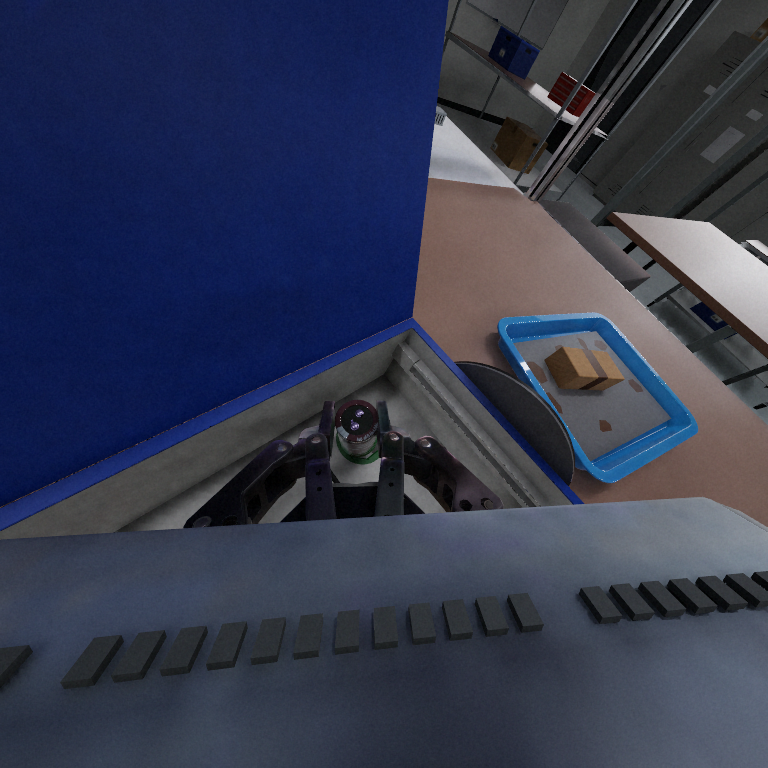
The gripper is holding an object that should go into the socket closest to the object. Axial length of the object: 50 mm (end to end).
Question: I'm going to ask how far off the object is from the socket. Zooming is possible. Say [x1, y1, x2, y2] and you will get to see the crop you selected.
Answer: [310, 400, 410, 500]
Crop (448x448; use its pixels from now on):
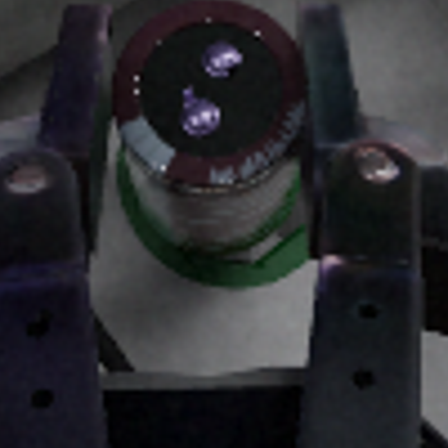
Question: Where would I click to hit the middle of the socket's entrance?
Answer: (230, 173)
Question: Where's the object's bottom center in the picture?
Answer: (218, 174)
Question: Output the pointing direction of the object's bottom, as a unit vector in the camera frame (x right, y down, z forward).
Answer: [-0.06, 0.47, 0.88]
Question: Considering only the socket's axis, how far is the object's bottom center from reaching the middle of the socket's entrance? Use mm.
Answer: 6 mm
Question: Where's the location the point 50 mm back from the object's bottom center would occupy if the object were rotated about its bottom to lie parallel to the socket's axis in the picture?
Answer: (298, 68)
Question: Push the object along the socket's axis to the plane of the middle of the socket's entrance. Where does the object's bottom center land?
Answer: (210, 185)
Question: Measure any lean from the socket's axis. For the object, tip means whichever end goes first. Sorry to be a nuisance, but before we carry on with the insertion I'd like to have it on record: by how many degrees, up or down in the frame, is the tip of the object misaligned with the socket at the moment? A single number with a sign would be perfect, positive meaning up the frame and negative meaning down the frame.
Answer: +3°
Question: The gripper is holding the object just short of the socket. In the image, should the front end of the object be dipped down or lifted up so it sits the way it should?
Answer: down
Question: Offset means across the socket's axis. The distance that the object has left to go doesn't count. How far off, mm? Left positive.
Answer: 4 mm
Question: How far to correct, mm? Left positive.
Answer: -4 mm
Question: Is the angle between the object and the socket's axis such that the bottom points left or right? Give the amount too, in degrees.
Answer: right, 15°
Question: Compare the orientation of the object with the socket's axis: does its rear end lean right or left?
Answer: left
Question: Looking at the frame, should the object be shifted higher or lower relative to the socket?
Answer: Higher
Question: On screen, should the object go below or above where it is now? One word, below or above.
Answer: above
